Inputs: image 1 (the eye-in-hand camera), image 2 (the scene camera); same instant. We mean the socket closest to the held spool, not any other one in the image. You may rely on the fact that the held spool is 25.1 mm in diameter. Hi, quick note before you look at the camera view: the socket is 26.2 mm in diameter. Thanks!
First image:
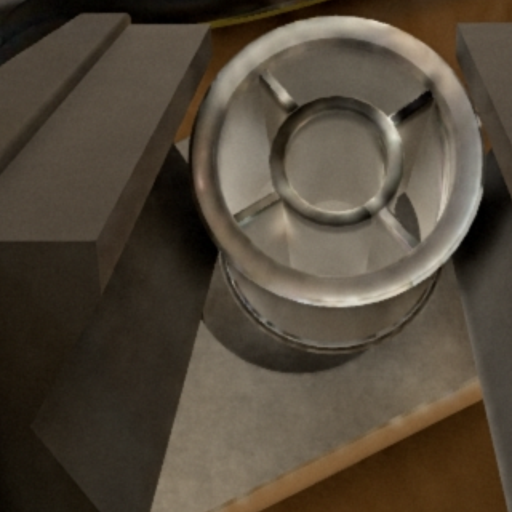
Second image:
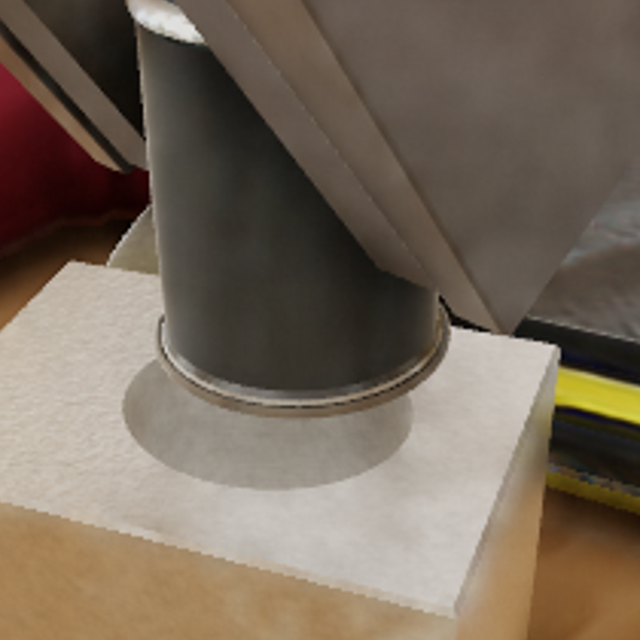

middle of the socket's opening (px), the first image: (298, 263)
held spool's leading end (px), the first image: (332, 240)
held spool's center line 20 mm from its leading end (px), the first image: (334, 197)
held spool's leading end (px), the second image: (299, 333)
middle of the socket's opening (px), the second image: (265, 405)
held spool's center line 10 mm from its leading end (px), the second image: (294, 234)
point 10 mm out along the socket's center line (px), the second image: (266, 310)
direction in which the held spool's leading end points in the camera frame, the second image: [0.15, 0.86, 0.50]
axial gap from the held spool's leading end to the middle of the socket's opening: 9.2 mm
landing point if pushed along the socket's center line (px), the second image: (297, 421)
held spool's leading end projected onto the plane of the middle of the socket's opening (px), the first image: (331, 262)
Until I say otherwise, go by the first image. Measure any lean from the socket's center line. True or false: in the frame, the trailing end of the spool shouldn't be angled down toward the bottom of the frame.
True
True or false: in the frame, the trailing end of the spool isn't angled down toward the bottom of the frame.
False
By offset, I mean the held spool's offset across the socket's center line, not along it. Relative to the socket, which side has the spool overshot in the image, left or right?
Right
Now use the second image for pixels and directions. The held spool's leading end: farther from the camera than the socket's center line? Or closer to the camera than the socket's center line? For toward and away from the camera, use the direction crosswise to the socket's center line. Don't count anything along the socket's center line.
closer
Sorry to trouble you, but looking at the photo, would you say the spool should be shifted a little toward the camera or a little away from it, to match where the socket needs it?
away
